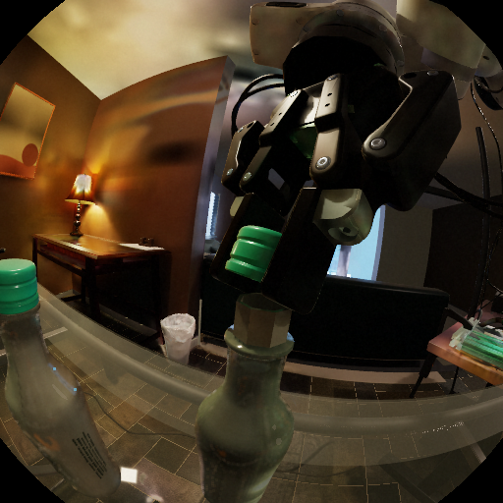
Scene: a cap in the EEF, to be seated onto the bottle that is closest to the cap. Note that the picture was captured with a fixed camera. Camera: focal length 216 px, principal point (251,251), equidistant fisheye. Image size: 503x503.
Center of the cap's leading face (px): (258,281)
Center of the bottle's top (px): (265,301)
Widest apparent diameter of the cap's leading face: 72 px
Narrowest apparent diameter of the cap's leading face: 1 px
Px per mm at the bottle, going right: 2.8
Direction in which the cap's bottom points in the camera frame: [-0.35, 0.93, -0.13]
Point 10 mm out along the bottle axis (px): (268,274)
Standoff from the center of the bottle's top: 7 mm
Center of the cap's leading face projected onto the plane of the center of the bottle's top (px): (255,298)
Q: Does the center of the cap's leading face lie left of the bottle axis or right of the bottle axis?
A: Left
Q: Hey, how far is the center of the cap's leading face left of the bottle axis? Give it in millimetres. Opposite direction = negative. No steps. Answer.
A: +3
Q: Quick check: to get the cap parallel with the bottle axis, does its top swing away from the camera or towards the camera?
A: Towards
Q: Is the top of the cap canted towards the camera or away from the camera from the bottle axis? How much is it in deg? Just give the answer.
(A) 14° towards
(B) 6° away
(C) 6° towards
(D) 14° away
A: D
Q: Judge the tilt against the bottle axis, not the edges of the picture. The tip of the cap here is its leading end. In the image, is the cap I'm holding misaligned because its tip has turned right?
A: No
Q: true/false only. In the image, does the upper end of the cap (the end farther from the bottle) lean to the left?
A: false
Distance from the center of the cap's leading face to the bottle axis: 4 mm
